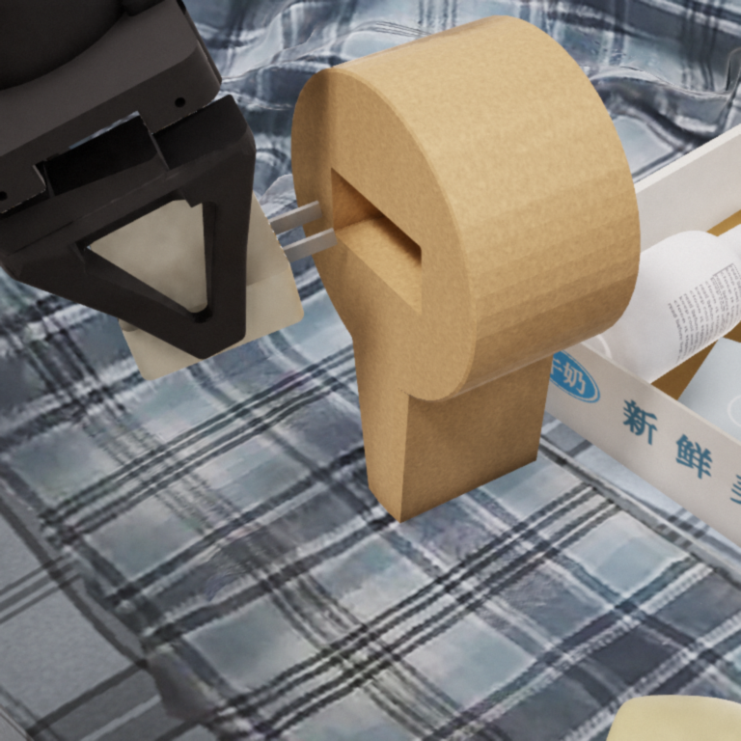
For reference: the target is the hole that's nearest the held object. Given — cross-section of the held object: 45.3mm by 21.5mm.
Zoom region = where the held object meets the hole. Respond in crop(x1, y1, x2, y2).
crop(80, 10, 490, 420)
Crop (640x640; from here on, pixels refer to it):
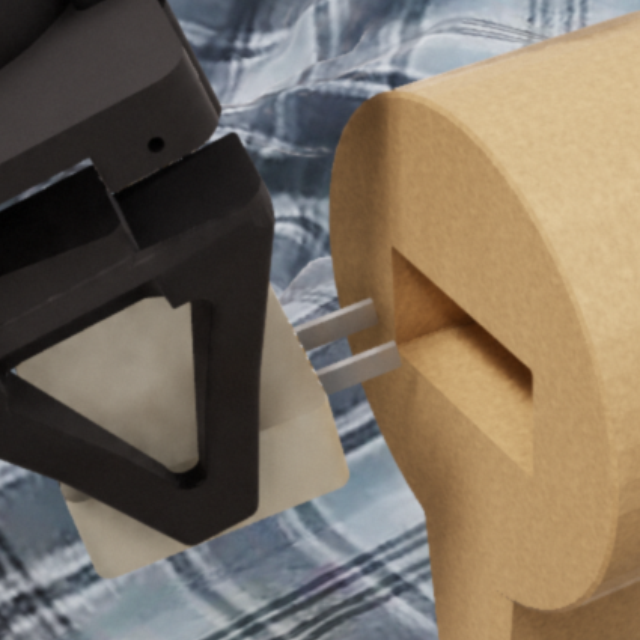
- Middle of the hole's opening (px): [460, 359]
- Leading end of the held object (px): [386, 331]
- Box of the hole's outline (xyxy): [391, 244, 533, 479]
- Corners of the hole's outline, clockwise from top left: [391, 244], [532, 371], [533, 479], [396, 349]
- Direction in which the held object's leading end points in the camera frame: [0.92, -0.37, 0.11]

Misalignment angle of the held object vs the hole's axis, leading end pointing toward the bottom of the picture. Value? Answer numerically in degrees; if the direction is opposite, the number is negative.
-1

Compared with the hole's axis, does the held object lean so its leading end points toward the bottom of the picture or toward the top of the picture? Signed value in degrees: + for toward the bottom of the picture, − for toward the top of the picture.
-1

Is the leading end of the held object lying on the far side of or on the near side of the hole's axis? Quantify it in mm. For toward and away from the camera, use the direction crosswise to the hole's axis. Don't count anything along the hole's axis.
Far side, 21 mm

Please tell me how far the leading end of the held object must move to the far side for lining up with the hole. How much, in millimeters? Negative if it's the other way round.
-21

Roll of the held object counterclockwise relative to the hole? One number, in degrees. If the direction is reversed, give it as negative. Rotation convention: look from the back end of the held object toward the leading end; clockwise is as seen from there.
-6

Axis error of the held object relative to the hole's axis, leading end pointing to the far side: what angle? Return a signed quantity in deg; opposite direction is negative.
-16

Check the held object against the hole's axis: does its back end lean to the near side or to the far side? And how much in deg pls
Far side, 16°

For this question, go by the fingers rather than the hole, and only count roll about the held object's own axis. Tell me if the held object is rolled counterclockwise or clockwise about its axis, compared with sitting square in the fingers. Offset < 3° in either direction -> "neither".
Clockwise
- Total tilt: 16°
